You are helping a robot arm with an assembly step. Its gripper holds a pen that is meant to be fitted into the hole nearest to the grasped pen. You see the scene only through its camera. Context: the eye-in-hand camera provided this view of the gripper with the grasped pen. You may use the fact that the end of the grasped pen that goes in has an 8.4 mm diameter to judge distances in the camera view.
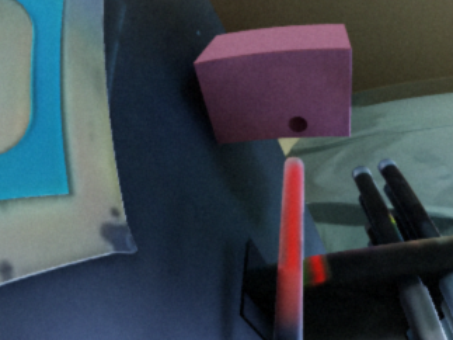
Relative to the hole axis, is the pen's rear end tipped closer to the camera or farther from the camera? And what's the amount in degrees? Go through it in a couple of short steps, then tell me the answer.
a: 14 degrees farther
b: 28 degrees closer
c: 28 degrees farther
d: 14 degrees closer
If it were straight, the pen would be seen about 38° from end-on
It's seen about 52° from end-on
Its rear end leans 52 - 38 = 14° farther from the camera, so its leading end points closer to the camera
Answer: a
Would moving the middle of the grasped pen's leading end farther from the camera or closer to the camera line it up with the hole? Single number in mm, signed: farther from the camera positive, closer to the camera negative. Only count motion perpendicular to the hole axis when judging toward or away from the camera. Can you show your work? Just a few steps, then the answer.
Leading end at (294, 160), hole at (297, 124)
Gap along the axis ≈ 32.5 mm
Pushed straight in, it lands at (297, 121)
Its miss has a component of 3.1 px closer to the camera
Scale that way ≈ 1.69 px/mm
Offset = 3.1 / 1.69 = 1.8 mm
Answer: 1.8
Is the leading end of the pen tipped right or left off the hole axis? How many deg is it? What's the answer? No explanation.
Left, 2 degrees
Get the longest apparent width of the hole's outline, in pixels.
20 px
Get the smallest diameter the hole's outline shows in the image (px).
16 px
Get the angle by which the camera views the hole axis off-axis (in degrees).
31 degrees
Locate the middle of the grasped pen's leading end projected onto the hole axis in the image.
(294, 164)
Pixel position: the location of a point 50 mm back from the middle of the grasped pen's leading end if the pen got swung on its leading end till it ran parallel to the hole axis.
(286, 257)
